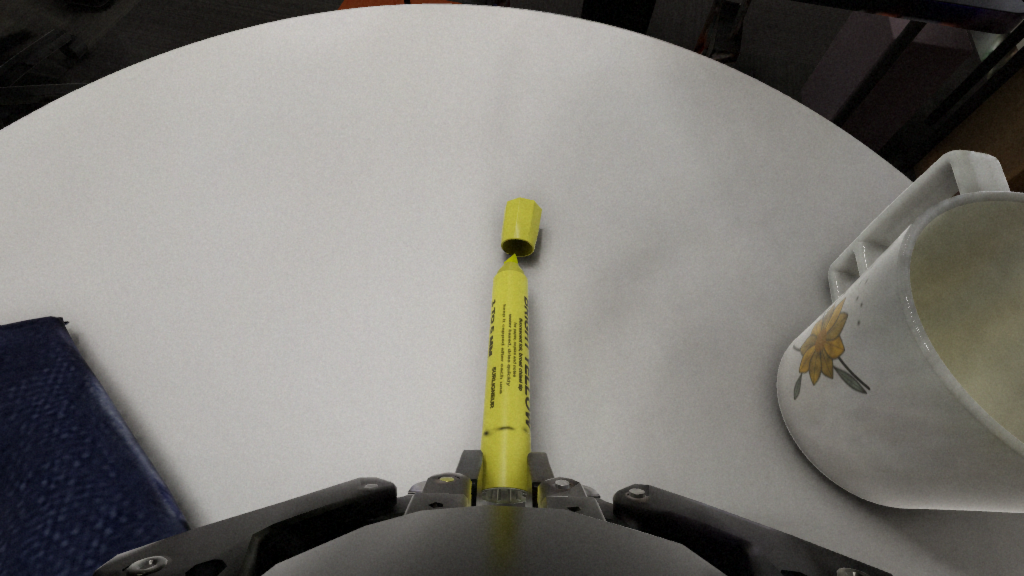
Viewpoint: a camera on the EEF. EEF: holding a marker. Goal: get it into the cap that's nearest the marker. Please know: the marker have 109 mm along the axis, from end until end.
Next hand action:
Tilt the marker's back end 5 degrees to the left and 11 degrees away from the viewer, pivoting on its leading end. Then guide it straight in.

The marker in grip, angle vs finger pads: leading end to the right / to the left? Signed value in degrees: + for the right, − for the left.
0

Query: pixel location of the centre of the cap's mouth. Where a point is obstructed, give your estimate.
(517, 247)

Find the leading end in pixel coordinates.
(512, 255)

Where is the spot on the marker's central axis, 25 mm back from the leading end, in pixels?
(510, 296)

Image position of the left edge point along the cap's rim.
(502, 245)

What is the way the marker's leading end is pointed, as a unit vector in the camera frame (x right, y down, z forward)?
[0.02, -0.77, 0.64]

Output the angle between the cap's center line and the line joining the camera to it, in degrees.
57 degrees

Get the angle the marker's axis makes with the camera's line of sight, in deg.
47 degrees

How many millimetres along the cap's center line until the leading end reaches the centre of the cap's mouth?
4.5 mm
